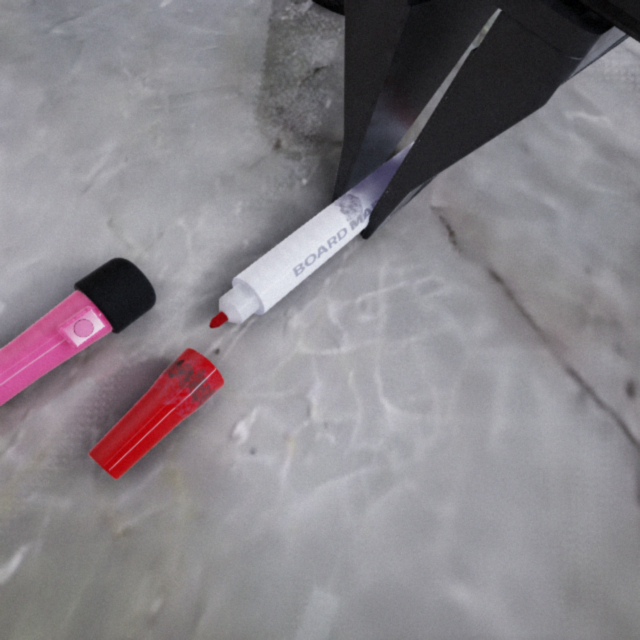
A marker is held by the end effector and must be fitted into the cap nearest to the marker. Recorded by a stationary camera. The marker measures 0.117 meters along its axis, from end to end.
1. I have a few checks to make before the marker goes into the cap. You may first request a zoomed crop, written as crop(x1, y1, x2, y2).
crop(100, 210, 300, 410)
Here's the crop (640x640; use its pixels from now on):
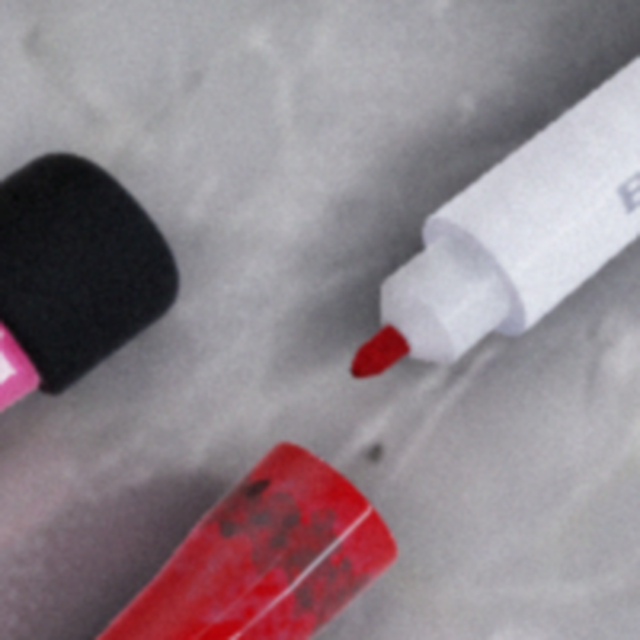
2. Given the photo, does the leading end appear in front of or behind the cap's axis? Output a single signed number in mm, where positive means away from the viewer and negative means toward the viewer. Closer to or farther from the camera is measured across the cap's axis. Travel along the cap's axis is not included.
4
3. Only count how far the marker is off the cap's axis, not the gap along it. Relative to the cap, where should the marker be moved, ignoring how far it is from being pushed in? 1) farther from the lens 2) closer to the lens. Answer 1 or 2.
2
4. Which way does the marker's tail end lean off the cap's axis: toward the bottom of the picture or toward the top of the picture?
down
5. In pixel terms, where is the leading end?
(351, 375)
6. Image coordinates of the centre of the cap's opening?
(337, 501)
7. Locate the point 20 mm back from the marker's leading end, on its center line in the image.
(511, 247)
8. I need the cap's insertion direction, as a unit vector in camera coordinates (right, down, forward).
[-0.59, 0.64, -0.48]
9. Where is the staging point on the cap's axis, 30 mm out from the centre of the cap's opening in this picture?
(566, 279)
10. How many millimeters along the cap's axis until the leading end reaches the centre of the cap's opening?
10 mm
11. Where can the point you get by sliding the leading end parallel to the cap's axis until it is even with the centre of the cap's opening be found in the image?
(269, 451)
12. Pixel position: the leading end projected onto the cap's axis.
(419, 422)
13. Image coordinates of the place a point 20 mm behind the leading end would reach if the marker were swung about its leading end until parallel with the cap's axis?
(500, 239)
